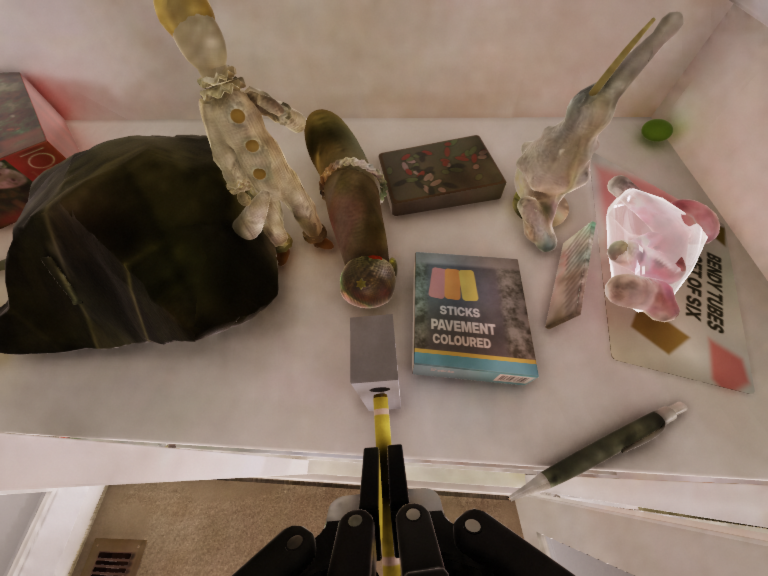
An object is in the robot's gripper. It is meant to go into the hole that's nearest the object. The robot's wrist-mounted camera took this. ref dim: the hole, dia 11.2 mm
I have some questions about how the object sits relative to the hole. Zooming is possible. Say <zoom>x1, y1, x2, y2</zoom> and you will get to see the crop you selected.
<zoom>320, 360, 420, 460</zoom>
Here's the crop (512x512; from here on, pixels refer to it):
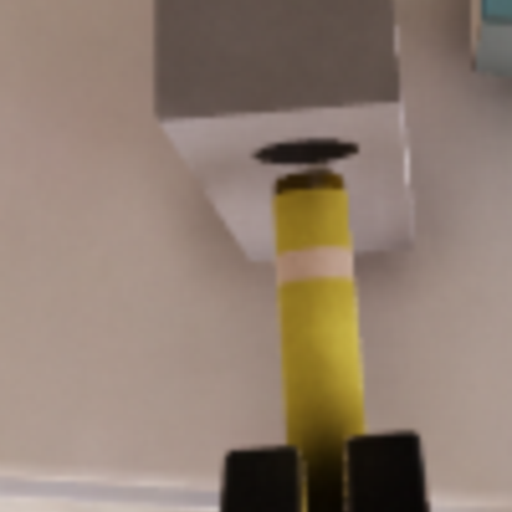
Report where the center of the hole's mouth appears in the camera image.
x=305, y=152
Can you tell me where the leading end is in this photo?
x=308, y=177
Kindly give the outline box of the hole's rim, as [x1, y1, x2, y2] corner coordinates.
[252, 139, 358, 164]
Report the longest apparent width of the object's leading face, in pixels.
71
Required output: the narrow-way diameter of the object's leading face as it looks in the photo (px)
15
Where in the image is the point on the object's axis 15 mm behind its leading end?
x=319, y=332
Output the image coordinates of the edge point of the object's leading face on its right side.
x=343, y=174
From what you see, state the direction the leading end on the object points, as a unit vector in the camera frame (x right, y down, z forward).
[-0.08, -0.85, 0.52]
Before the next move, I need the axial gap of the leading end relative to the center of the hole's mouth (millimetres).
2.1
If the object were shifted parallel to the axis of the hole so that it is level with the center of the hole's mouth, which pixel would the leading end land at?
x=307, y=156
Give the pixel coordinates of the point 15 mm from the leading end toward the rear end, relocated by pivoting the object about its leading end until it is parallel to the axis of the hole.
x=316, y=332
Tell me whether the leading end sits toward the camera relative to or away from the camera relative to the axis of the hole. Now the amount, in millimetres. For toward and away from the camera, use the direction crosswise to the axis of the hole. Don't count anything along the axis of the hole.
Can't tell exactly from this view: probably between 4.0 mm toward and 7.0 mm away. A closer look or another angle would help.
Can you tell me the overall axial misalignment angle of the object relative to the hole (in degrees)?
1
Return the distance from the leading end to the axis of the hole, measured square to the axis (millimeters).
2.1
